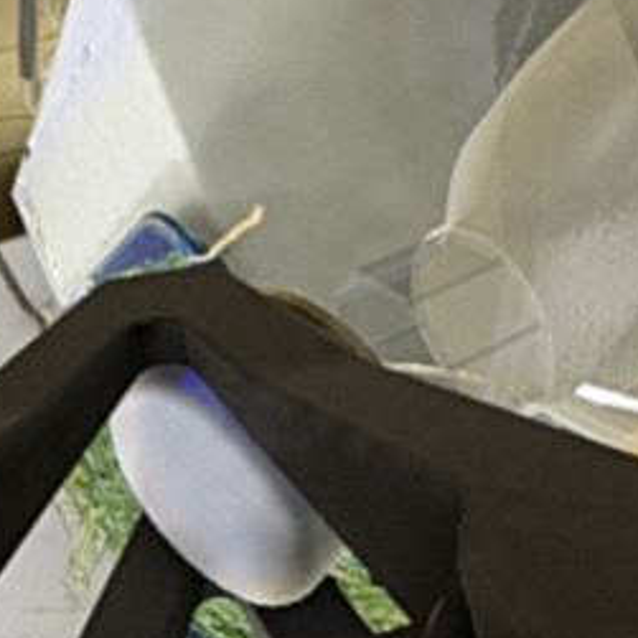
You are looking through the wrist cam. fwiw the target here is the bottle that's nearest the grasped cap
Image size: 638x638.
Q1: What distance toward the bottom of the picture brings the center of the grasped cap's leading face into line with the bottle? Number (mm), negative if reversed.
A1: -0.2

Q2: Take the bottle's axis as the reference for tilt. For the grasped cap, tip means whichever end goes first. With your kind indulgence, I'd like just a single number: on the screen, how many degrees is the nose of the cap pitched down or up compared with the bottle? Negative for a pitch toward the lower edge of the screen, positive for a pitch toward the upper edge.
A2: +12.7°

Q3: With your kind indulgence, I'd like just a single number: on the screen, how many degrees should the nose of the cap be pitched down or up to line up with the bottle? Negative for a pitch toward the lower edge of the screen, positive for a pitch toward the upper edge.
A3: -12.7°

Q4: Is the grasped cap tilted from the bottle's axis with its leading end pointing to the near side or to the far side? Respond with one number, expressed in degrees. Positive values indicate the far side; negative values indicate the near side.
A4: 14.5

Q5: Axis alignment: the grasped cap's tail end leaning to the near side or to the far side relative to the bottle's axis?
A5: Near side

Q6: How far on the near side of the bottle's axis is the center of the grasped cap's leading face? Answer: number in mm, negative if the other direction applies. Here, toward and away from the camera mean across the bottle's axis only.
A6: 0.1
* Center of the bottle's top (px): (388, 366)
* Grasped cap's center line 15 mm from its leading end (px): (219, 483)
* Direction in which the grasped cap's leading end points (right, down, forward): [0.66, -0.48, 0.58]
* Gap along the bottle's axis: 12.7 mm
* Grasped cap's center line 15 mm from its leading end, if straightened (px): (192, 462)
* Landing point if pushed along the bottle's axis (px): (389, 368)
